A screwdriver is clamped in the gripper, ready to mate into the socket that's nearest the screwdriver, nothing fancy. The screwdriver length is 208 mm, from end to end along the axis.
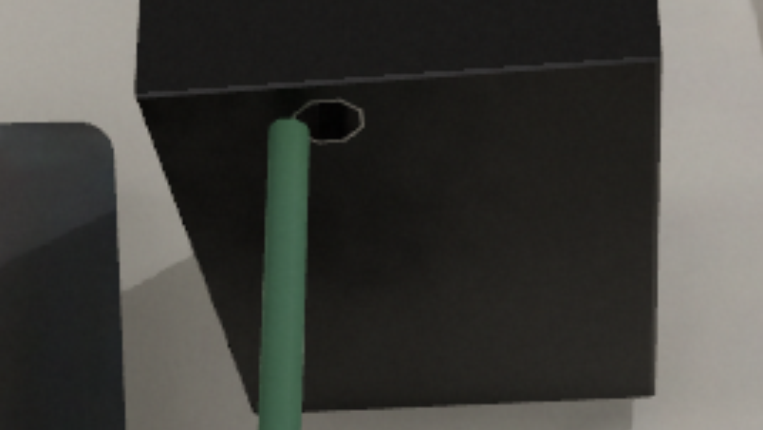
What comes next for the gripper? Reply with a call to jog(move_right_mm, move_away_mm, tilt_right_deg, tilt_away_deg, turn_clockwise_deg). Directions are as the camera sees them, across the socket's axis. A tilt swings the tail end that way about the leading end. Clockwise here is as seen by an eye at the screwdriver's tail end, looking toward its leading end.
jog(4.4, 1.9, 1, 3, 0)
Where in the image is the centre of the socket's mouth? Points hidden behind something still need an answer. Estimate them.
[328, 121]
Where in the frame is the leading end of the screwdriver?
[289, 130]
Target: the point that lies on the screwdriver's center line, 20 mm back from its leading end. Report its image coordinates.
[284, 282]
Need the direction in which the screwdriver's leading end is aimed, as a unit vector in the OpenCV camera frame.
[0.05, -0.87, 0.49]
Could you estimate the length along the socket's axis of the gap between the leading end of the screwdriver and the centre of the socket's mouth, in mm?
2.4
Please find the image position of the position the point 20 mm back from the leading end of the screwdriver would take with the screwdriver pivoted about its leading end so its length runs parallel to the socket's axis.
[287, 286]
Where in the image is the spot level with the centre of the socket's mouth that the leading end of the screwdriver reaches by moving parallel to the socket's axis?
[290, 112]
